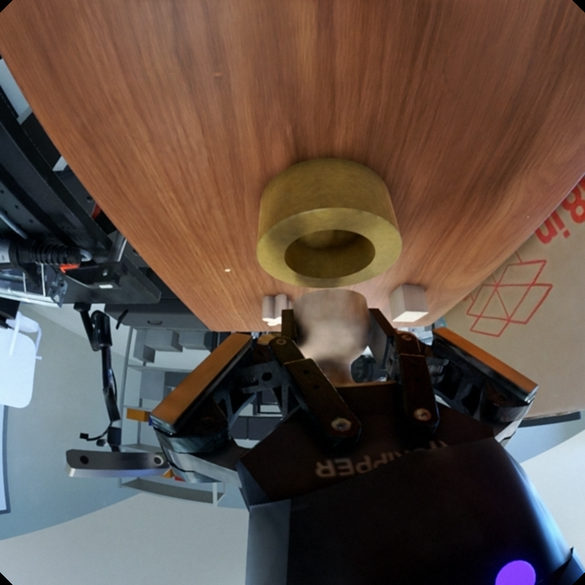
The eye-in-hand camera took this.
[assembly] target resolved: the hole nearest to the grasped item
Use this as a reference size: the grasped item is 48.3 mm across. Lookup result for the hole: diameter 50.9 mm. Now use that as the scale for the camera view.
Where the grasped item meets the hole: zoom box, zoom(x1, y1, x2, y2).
zoom(180, 180, 440, 440)
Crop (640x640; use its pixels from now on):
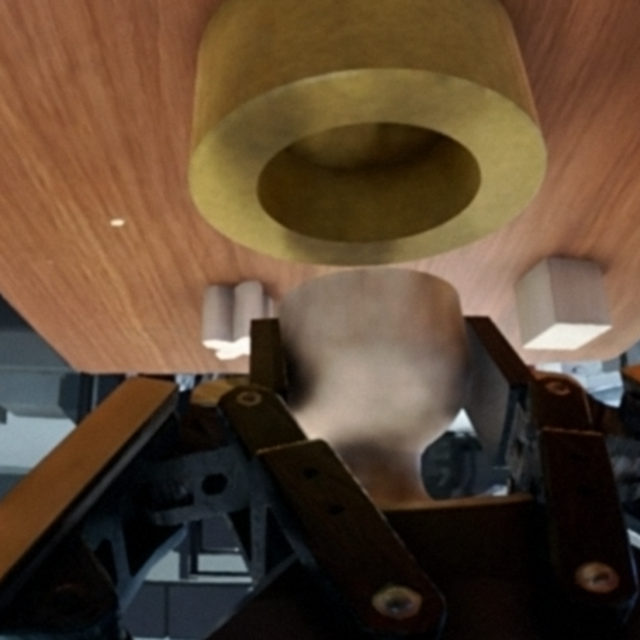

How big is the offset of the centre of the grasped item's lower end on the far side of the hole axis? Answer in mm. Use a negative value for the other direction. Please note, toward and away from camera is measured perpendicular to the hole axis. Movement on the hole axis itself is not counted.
+28

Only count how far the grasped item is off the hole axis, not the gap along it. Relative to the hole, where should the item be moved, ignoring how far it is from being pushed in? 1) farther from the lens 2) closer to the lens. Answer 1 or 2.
2

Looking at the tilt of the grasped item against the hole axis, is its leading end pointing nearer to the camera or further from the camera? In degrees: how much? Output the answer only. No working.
further, 1 degree
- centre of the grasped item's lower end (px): [368, 307]
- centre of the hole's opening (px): [369, 190]
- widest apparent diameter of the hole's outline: 225 px
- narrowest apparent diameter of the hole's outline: 120 px
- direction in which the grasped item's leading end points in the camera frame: [-0.01, -0.90, 0.44]
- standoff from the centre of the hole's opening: 17 mm
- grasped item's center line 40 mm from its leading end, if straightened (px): [376, 466]
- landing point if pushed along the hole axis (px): [364, 247]
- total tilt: 1 degree
